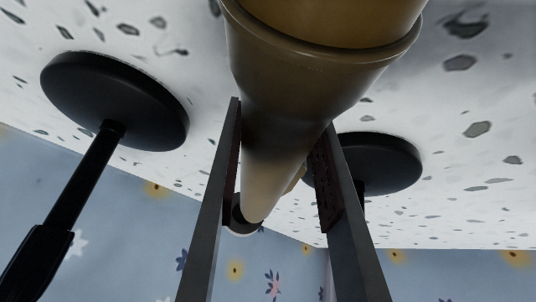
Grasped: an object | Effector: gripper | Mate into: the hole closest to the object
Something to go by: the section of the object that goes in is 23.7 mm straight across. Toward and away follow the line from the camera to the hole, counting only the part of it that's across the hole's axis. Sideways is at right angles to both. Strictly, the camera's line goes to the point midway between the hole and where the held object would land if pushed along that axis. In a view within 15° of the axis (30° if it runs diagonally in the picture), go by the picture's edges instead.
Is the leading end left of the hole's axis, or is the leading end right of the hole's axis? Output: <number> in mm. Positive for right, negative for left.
+9.2
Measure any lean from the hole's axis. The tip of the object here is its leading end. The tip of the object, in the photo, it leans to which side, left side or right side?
right
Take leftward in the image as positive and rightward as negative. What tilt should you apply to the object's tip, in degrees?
3°
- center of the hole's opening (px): (243, 211)
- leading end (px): (254, 211)
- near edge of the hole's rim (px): (238, 223)
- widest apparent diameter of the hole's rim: 24 px
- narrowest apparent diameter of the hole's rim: 24 px
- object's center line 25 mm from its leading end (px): (256, 204)
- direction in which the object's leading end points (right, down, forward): [-0.14, 0.49, 0.86]
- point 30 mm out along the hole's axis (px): (247, 203)
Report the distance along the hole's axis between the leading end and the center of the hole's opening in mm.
Can't tell exactly at this size: about 0 to 20 mm. A closer look would help.
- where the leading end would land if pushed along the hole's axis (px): (252, 214)
